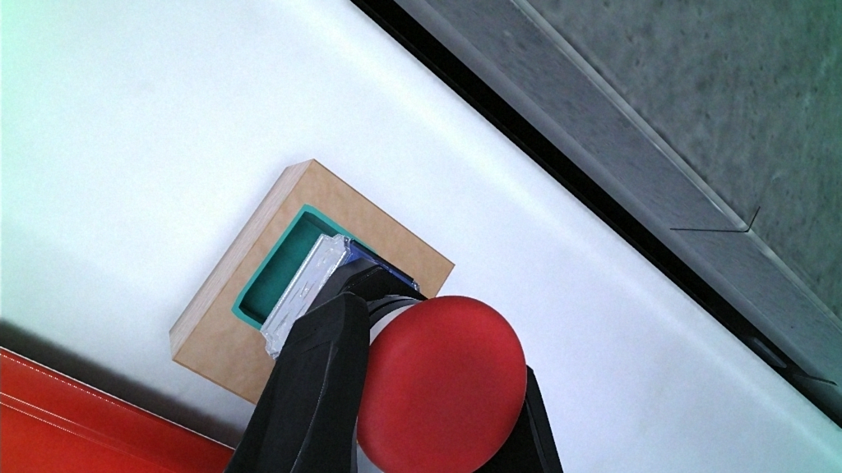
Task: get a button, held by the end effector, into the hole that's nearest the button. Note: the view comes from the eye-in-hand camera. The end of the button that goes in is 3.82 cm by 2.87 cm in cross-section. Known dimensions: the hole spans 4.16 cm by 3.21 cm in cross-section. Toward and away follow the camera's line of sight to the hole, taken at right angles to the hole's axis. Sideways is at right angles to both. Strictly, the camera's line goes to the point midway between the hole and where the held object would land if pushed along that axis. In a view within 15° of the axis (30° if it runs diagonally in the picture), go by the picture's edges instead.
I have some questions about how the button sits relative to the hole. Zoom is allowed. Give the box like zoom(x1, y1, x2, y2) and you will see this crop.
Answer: zoom(170, 113, 530, 473)
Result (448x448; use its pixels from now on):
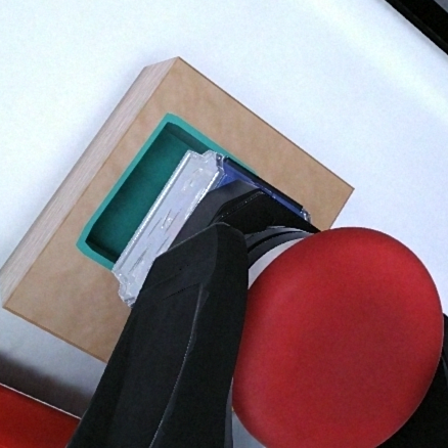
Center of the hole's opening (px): (172, 210)
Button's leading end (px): (197, 236)
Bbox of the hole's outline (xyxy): [80, 117, 255, 301]
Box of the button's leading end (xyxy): [110, 148, 277, 320]
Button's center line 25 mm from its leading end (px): (235, 266)
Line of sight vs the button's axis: 24 deg
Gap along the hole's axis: 33.7 mm
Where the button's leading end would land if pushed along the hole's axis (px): (165, 219)
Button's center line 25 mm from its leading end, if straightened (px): (230, 254)
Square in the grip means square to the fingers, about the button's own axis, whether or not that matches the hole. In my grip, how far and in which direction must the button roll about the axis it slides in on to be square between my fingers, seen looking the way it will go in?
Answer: 6° counterclockwise
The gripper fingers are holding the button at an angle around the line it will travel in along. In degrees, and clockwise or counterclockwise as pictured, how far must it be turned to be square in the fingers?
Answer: 6 degrees, counterclockwise
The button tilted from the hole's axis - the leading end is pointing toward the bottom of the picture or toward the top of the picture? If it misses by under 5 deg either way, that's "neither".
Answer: neither
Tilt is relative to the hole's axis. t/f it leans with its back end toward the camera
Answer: false
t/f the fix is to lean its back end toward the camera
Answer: true
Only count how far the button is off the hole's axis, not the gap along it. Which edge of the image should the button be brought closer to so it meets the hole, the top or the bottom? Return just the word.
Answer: top
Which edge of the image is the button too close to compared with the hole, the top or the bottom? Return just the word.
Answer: bottom
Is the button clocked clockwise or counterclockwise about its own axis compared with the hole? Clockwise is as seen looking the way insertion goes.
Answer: Counterclockwise
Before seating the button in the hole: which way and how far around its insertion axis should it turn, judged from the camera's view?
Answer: clockwise 3°
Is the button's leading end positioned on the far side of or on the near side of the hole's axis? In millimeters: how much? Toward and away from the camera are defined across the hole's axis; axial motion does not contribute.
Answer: 0.4 mm to the near side
